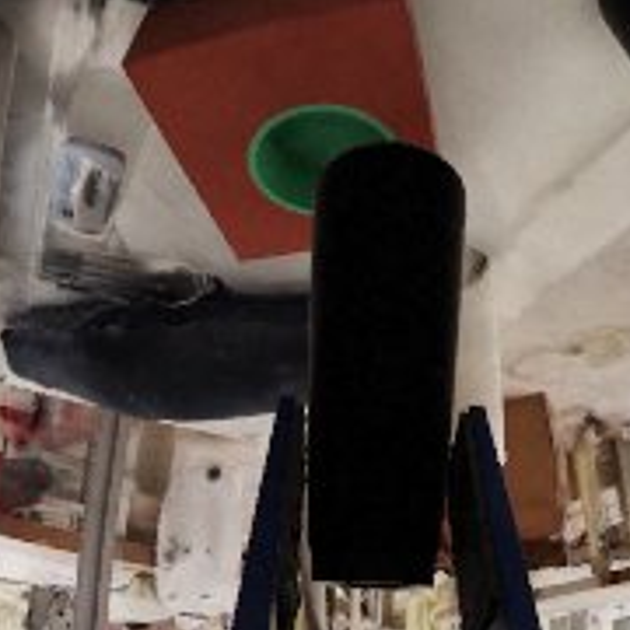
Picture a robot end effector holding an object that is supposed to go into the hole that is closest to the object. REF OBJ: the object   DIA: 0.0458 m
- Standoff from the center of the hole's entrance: 20.9 mm
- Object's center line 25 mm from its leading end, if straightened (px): x=393, y=251
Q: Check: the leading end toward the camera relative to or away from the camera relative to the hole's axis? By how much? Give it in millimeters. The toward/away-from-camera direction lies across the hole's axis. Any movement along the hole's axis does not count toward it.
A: 10.4 mm toward
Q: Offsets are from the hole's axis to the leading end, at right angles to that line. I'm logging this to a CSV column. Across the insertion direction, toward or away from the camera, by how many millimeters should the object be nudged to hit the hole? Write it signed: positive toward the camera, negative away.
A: -10.4
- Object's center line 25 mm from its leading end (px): x=387, y=255
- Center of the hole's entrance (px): x=325, y=164
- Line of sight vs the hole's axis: 44 deg
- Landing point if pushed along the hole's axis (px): x=388, y=142
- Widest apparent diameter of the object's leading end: 143 px
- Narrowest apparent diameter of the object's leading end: 91 px
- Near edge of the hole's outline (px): x=323, y=110
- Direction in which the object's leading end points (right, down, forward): [0.04, -0.89, 0.45]
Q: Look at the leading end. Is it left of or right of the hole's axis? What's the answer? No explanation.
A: Right
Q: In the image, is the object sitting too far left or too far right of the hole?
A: Right
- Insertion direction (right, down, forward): [-0.02, -0.85, 0.52]
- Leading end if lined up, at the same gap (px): x=323, y=210
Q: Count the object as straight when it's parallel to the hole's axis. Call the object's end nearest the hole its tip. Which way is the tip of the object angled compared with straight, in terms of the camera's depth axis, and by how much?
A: Toward the camera, 5°
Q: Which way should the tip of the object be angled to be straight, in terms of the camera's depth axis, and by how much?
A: Away from the camera, 5°
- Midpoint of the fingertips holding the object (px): x=379, y=443
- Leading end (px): x=390, y=187
